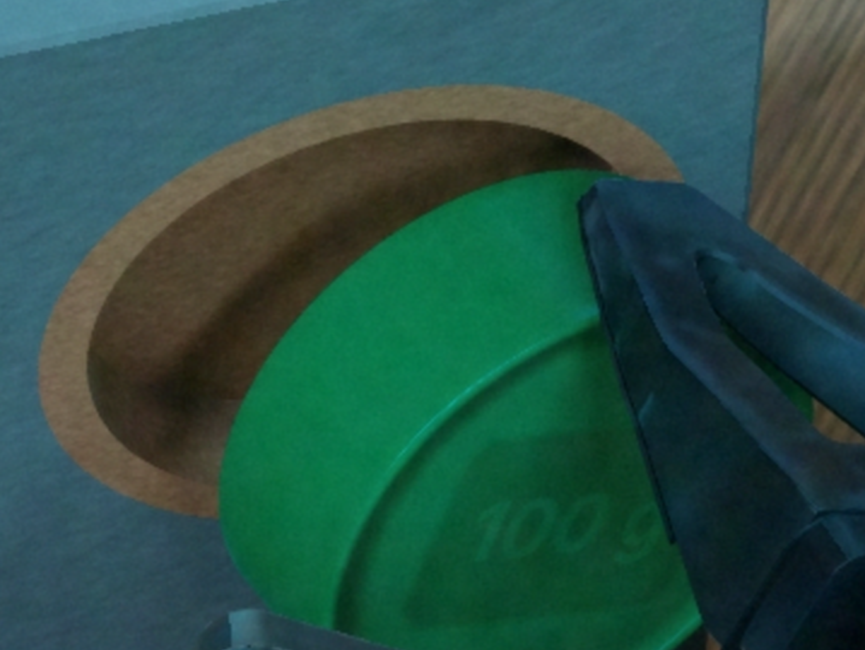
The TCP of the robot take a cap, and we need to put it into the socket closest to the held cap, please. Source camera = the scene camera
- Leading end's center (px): (467, 399)
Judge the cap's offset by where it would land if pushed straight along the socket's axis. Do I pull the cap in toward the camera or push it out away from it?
Pull it in toward the camera, 6.5 mm.
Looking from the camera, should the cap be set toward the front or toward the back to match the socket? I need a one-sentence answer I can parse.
It should be set toward the front.
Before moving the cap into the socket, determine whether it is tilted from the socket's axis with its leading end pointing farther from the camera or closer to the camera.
Farther
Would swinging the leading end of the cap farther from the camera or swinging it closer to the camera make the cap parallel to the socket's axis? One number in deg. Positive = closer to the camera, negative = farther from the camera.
4
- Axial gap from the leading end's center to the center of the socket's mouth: 11.8 mm
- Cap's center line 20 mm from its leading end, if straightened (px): (515, 534)
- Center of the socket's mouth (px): (370, 312)
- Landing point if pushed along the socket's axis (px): (440, 321)
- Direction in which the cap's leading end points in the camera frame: [-0.51, -0.60, 0.61]
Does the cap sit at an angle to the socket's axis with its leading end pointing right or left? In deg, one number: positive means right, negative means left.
-16
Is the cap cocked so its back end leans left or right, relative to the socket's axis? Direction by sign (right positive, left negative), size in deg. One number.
16
